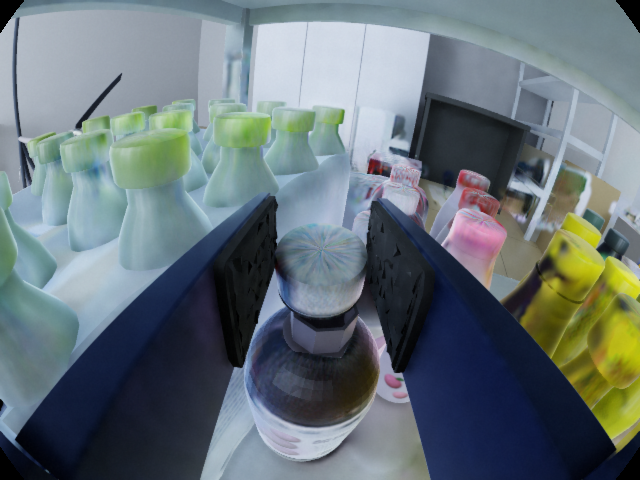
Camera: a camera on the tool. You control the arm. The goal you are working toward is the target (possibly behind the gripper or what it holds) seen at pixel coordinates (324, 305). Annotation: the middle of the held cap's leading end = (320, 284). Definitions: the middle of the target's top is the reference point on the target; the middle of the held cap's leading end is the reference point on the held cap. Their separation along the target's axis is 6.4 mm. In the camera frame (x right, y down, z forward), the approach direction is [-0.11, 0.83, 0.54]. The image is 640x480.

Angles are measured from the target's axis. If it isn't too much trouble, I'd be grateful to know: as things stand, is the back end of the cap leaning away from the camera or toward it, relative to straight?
Toward
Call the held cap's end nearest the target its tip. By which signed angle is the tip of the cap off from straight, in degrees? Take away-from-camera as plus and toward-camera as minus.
+9°
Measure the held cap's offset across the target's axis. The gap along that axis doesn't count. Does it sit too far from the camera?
Yes.
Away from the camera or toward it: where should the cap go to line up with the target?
Toward it
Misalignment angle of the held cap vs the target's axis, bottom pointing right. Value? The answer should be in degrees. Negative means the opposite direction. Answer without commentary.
4
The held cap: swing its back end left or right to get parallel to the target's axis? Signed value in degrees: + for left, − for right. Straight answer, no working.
-4
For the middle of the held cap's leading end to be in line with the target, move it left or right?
Right
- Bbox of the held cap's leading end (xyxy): [277, 255, 361, 319]
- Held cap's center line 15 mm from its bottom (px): (321, 256)
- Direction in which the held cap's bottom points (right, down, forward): [-0.02, 0.76, 0.65]
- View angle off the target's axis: 43°
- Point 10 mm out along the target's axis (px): (328, 286)
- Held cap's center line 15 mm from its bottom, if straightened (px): (324, 252)
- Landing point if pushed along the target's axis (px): (318, 296)
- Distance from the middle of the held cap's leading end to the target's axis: 5.4 mm
